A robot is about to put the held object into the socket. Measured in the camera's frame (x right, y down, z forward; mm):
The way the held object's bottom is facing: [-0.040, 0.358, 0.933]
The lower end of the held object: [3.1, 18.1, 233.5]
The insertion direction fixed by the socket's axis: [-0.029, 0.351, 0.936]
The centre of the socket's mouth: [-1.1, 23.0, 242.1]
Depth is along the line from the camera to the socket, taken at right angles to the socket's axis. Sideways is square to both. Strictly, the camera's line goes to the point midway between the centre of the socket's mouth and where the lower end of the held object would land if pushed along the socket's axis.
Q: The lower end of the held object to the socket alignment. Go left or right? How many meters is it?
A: left, 0.0037 m
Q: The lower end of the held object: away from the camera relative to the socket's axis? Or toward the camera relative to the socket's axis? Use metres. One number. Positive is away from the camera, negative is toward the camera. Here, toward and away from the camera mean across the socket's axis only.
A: 0.0020
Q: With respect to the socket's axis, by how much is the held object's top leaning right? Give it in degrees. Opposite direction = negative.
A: 1
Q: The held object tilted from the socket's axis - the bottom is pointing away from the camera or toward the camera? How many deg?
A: 0 degrees
